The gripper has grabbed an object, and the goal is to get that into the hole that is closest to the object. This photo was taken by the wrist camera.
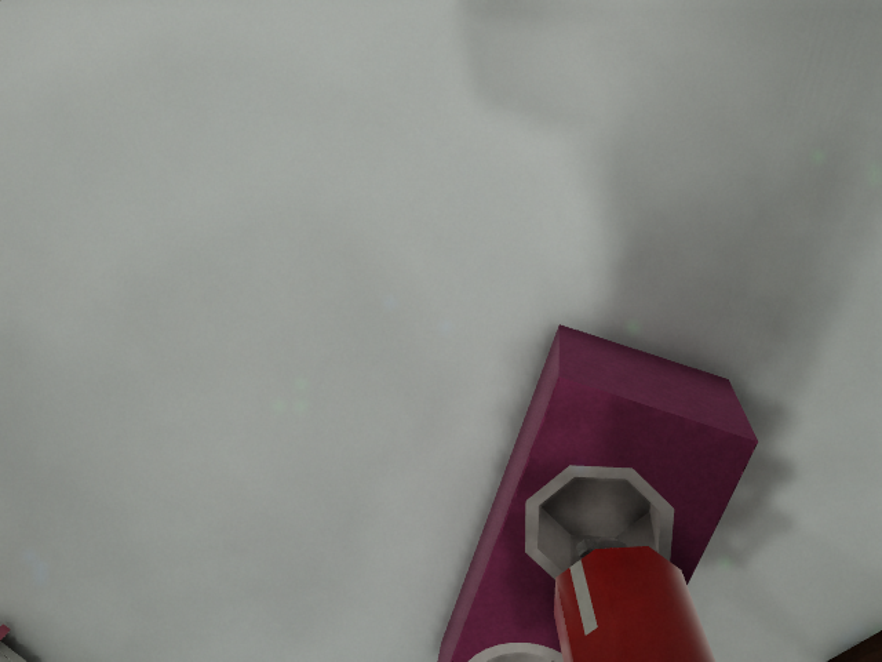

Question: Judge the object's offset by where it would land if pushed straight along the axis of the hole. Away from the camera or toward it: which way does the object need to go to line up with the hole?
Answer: toward

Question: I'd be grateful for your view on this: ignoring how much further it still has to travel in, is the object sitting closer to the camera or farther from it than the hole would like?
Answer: farther

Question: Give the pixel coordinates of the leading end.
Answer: (604, 549)

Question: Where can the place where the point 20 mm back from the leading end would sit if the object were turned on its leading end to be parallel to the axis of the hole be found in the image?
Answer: (608, 592)

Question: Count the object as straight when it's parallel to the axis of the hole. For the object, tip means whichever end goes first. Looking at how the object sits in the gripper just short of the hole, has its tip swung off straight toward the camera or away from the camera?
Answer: Its tip has swung 14° toward the camera.

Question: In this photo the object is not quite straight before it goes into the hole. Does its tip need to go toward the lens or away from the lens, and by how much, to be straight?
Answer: Away from the lens, 14°

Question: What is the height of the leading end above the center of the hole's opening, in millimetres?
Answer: 2

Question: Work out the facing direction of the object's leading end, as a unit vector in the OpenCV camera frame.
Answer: [-0.05, -0.53, 0.85]

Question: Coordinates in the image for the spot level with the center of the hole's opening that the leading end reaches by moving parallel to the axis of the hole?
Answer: (604, 545)

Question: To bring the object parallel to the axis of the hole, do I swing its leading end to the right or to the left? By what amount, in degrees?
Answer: 9 deg right

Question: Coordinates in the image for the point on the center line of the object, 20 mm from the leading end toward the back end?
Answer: (620, 605)

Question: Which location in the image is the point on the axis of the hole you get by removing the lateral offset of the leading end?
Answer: (598, 535)

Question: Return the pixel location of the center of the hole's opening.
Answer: (597, 530)

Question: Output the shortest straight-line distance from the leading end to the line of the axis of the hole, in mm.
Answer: 5
